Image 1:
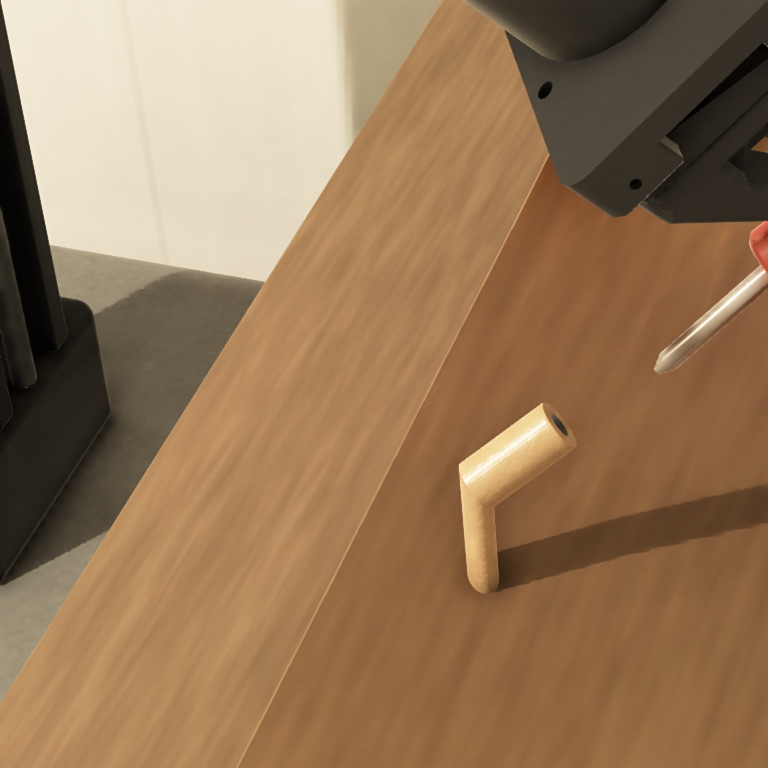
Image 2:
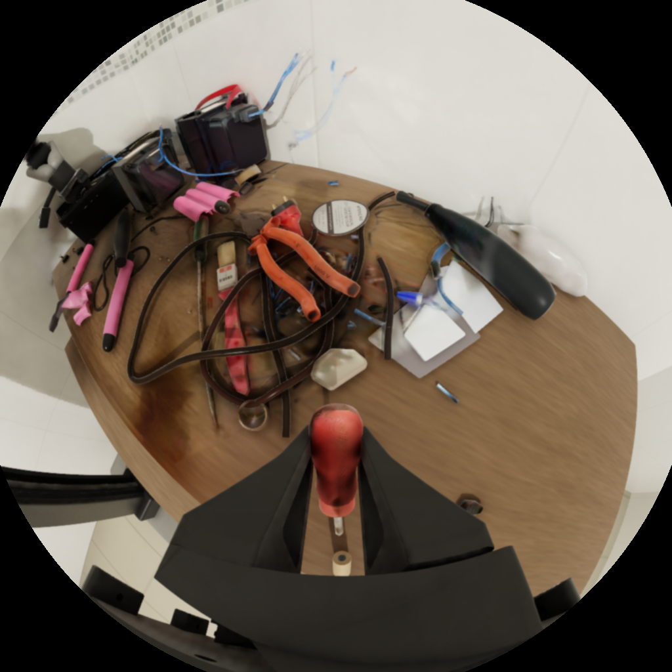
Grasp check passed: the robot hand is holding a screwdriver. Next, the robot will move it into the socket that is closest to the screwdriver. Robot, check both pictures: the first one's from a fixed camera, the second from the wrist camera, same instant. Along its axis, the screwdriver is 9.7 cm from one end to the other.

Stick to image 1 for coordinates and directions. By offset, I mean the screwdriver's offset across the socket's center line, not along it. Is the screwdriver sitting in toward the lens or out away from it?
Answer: out

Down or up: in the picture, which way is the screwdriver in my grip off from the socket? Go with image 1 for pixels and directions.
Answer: down

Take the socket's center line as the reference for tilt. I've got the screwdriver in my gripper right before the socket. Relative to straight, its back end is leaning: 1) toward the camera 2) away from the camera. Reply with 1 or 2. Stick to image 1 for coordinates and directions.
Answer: 1

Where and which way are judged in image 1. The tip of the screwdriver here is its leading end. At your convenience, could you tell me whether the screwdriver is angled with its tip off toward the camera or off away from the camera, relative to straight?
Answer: Away

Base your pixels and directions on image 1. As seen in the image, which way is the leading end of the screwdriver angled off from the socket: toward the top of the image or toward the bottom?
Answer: bottom
